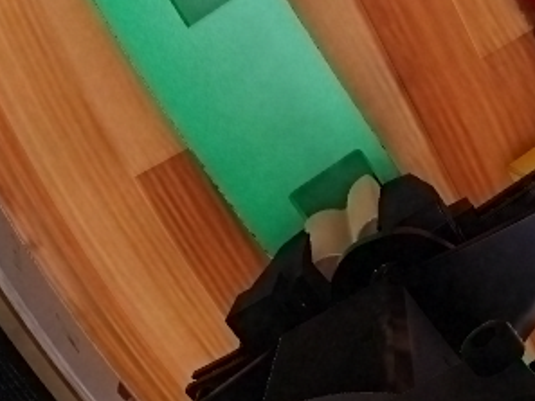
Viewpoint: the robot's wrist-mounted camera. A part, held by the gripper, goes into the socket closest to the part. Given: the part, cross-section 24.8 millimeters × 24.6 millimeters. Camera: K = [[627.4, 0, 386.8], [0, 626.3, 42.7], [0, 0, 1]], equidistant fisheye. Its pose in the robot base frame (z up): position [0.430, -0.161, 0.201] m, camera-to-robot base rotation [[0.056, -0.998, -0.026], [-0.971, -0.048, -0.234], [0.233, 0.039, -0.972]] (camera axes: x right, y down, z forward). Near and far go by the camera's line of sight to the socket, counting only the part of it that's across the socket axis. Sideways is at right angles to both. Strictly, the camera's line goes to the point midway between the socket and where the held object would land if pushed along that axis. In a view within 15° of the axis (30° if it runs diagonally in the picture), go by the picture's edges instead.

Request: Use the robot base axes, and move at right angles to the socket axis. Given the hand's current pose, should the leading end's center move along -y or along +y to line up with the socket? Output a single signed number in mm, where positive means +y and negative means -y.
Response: 4

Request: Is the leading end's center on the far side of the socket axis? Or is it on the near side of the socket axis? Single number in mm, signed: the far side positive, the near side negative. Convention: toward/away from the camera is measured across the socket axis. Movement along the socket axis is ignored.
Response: 6

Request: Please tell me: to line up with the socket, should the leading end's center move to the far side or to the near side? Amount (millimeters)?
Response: near side, 6 mm

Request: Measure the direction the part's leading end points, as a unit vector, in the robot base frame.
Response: [0.19, -0.08, -0.98]

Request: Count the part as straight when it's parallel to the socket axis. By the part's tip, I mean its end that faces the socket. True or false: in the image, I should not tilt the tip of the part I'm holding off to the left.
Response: False

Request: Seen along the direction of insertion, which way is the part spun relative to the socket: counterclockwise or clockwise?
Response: It's spun counterclockwise.

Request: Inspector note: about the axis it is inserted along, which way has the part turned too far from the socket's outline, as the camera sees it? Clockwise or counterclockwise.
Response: counterclockwise

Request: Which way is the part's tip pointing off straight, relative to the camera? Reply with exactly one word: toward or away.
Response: toward

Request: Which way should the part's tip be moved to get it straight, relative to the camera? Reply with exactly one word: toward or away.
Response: away

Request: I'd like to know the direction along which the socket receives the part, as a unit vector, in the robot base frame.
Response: [0.00, 0.00, -1.00]

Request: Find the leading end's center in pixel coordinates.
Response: (362, 224)

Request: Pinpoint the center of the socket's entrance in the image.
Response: (346, 205)

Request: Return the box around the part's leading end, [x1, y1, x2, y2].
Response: [302, 171, 420, 273]

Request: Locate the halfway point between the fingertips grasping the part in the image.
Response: (367, 237)

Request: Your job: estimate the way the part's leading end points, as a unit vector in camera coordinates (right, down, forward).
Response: [-0.14, -0.22, 0.97]

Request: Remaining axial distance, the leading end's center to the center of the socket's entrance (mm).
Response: 5 mm

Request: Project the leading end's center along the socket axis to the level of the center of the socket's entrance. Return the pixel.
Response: (358, 219)
